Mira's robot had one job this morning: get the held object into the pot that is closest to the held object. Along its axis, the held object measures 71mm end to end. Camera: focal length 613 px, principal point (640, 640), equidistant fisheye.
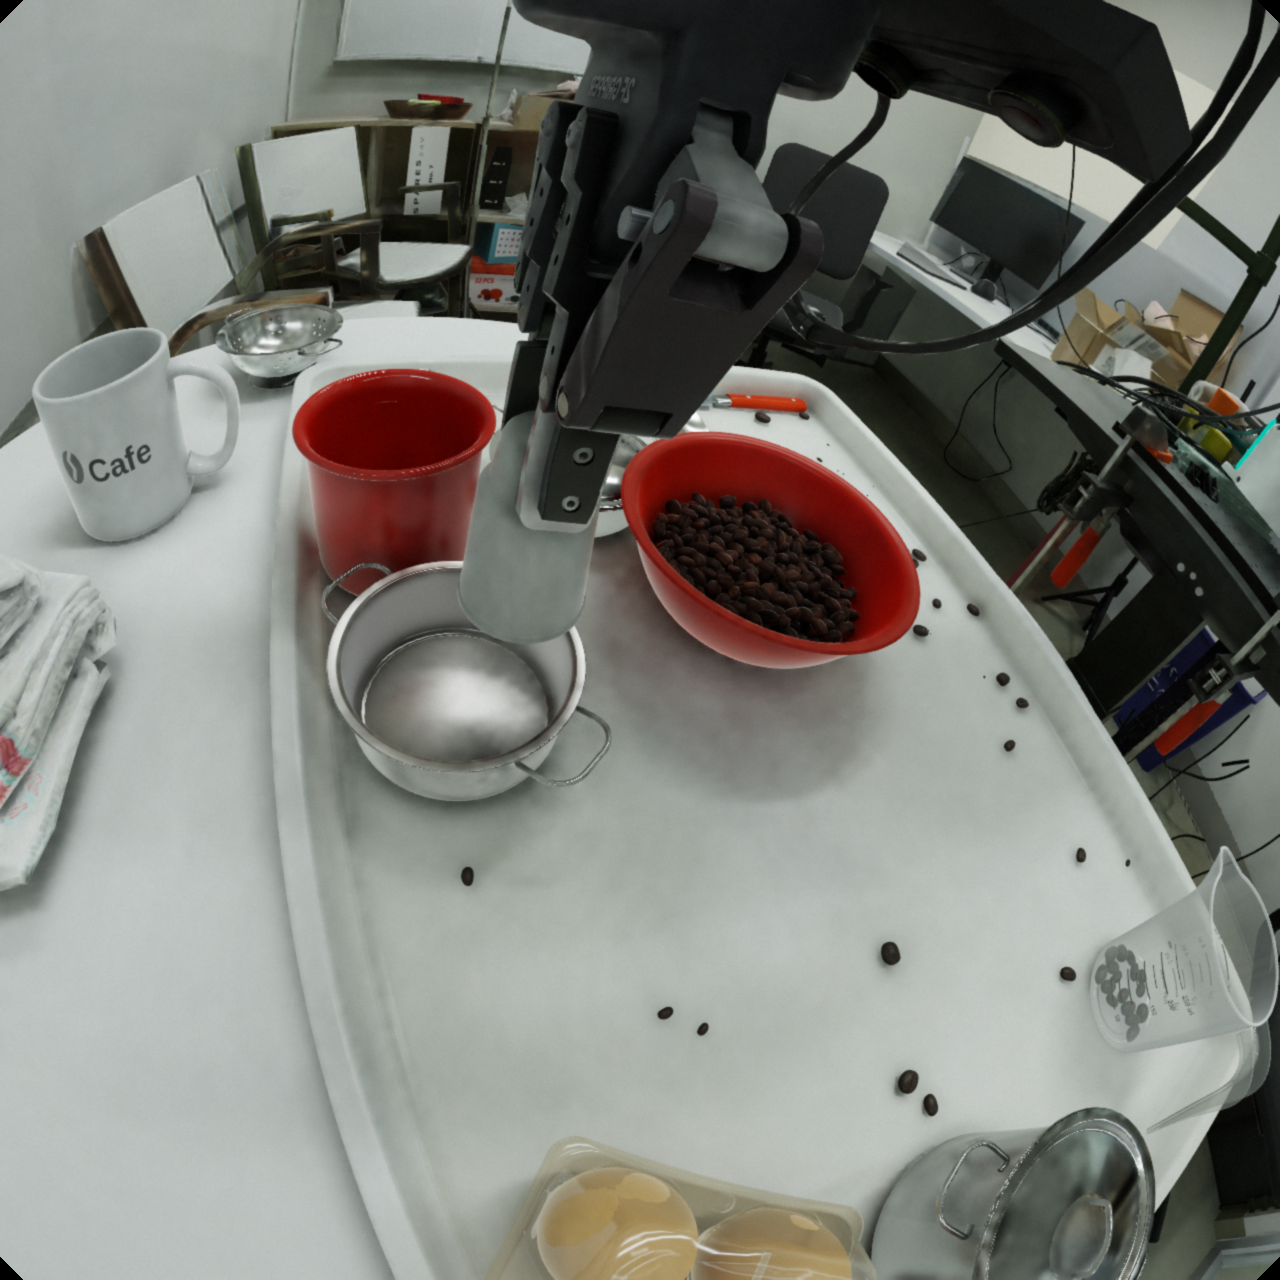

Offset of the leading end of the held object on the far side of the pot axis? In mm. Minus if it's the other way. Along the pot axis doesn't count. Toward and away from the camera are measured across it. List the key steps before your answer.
Bottom at (521, 594), pot at (456, 652)
Gap along the axis ≈ 19.7 mm
Pushed straight in, it lands at (516, 628)
Its miss has a component of 29.6 px away from the camera
Scale that way ≈ 2.06 px/mm
Offset = 29.6 / 2.06 = 14.4 mm
So: 14.4
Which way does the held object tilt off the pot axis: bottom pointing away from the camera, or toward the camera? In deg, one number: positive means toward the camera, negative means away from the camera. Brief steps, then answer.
If it were straight, the held object would be seen about 43° from end-on
It's seen about 43° from end-on
Its rear end leans 43 - 43 = 0°
So: 0
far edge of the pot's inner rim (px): (467, 567)
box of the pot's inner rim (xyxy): [336, 567, 575, 760]
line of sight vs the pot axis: 37 deg
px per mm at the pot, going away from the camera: 2.1
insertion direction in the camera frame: [-0.24, 0.62, 0.74]
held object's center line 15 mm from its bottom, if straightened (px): (525, 564)
